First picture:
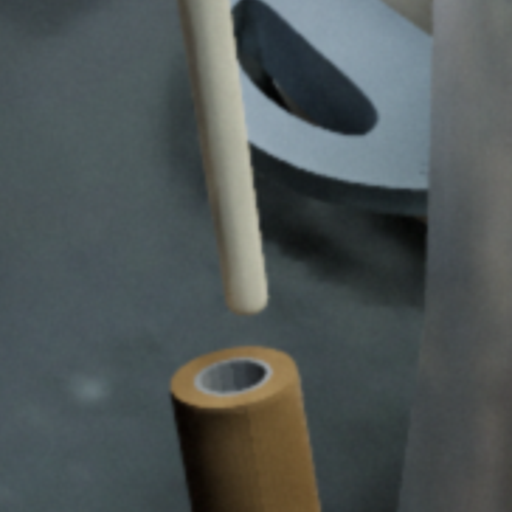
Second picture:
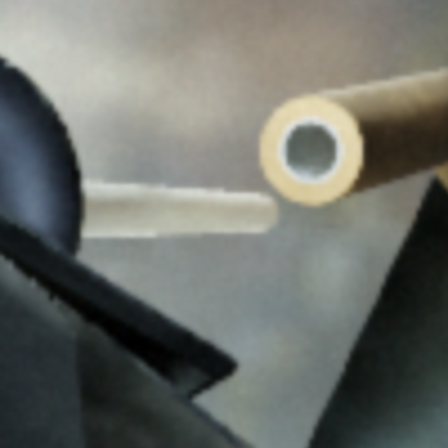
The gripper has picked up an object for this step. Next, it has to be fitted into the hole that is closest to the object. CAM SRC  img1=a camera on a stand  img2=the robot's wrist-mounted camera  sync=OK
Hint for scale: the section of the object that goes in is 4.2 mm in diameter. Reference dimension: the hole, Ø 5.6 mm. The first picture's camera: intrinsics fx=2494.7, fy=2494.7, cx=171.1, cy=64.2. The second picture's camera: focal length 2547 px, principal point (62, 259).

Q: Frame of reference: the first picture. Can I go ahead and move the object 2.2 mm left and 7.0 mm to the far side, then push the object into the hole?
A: No. That move goes the wrong way. Swing the object's back end 6.1° to the far side, pivoting on its leading end. Shift the object 2.2 mm left and 7.0 mm to the near side. Then guide it straight in.
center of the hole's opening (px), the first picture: (233, 376)
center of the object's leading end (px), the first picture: (248, 309)
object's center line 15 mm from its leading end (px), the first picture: (225, 156)
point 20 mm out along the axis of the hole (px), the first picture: (195, 157)
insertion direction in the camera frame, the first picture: [0.16, 0.93, 0.34]
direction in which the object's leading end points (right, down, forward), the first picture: [0.14, 0.89, 0.43]
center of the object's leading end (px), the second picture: (264, 213)
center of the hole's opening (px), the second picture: (310, 150)
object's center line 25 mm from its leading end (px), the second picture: (180, 211)
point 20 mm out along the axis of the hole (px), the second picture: (245, 167)
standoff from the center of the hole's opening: 2.6 mm
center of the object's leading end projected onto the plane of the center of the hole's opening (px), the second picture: (272, 210)
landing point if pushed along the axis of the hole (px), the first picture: (252, 335)
